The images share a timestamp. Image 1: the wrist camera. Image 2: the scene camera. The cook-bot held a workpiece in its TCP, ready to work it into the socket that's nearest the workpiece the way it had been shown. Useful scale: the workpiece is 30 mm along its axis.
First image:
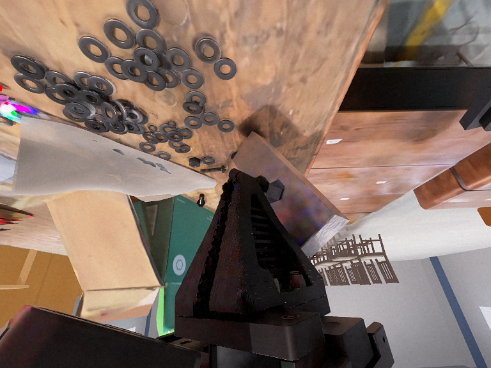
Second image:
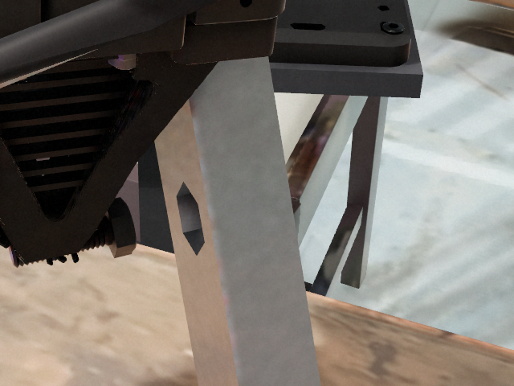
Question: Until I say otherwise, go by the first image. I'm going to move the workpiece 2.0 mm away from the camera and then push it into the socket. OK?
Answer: Not yet. Tilt the workpiece's rear end 2° down in the image, pivoting on its leading end. Then make that move, and guide it straight in.
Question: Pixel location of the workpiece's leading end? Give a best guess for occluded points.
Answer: [262, 187]
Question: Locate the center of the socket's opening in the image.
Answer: [274, 191]
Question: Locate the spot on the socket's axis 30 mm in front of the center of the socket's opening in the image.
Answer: [247, 180]
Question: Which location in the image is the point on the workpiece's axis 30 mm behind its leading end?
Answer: [231, 173]
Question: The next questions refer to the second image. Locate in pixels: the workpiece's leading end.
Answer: [128, 225]
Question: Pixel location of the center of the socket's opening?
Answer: [190, 218]
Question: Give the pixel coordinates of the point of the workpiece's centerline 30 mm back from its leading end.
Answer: [11, 253]
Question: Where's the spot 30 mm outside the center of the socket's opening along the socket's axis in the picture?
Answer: [77, 245]
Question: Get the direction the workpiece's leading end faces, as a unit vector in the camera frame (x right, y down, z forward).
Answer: [0.92, -0.22, 0.31]
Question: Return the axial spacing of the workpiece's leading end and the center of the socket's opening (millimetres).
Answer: 16.1 mm
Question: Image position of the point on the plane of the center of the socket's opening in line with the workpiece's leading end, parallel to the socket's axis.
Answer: [188, 211]
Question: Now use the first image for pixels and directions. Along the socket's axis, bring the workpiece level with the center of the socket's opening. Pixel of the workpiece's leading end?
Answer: [276, 192]
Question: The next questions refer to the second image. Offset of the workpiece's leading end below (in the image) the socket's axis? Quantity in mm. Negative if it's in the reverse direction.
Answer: -2.1
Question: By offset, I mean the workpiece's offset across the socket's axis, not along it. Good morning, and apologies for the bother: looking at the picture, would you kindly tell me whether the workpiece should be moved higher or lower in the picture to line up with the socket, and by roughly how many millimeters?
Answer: Lower, by 2.1 mm
